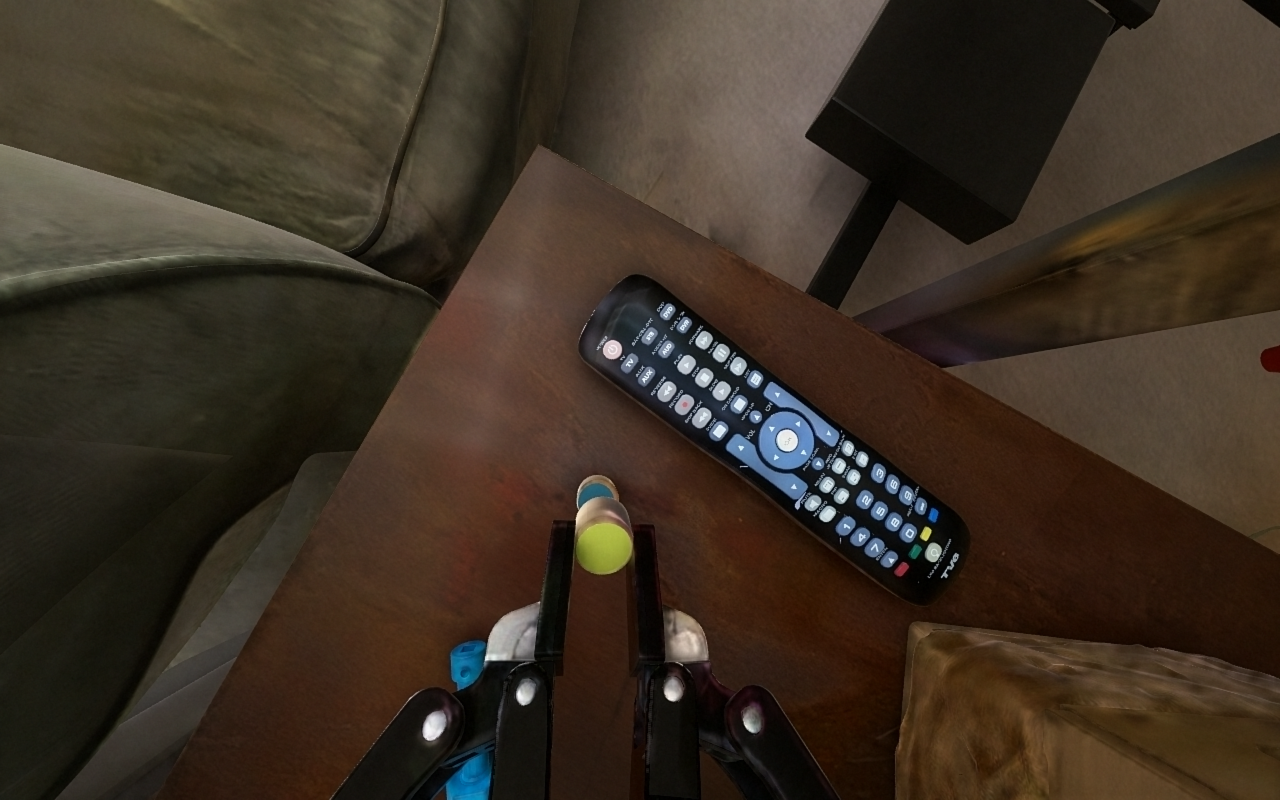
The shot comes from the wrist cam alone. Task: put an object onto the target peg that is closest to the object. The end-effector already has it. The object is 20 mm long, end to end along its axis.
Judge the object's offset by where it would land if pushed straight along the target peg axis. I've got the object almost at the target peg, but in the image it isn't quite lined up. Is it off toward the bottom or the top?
bottom
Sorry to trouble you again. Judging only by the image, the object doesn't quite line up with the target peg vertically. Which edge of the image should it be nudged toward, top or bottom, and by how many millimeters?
Top, 2 mm
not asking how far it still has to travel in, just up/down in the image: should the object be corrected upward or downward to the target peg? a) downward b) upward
b
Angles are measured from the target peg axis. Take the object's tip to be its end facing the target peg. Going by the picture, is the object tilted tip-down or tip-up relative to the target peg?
tip-up
